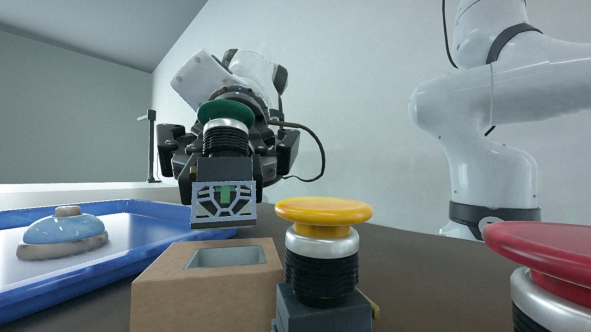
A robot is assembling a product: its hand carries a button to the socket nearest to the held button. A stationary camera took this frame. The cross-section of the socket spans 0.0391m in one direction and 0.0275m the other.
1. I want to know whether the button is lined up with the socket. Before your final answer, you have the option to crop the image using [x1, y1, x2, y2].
[30, 22, 340, 332]
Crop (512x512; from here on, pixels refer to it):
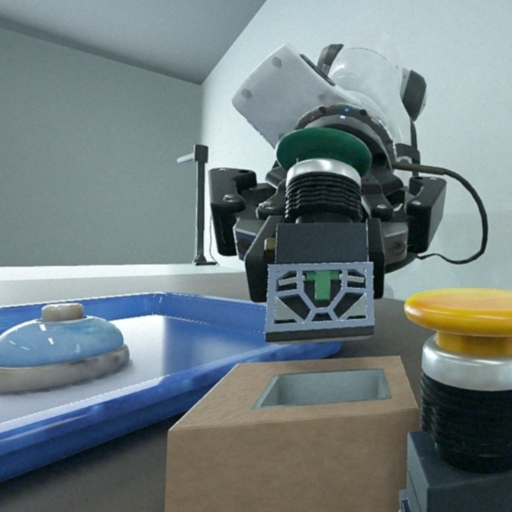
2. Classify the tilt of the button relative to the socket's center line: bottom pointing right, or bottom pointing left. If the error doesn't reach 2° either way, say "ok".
ok
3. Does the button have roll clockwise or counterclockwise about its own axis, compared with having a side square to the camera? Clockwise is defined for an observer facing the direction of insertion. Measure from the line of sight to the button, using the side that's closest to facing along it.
clockwise
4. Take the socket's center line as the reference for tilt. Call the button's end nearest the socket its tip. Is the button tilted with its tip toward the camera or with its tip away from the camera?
It's tilted 18° with its tip toward the camera.
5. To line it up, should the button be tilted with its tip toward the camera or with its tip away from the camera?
Tilt it 18° with its tip away from the camera.
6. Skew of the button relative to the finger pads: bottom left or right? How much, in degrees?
1° right
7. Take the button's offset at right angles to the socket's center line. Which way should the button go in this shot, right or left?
It should go right.
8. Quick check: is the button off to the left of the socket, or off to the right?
It's off to the left.
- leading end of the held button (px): (323, 340)
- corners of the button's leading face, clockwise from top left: (264, 342), (374, 335), (371, 339), (277, 345)
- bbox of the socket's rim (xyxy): [259, 369, 385, 406]
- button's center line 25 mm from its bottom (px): (325, 273)
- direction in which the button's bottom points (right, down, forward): [0.08, 0.94, -0.32]
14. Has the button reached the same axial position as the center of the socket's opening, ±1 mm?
no
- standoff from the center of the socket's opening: 16.3 mm
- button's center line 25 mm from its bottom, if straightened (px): (325, 271)
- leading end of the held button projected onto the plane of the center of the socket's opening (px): (322, 385)
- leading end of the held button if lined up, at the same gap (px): (330, 340)
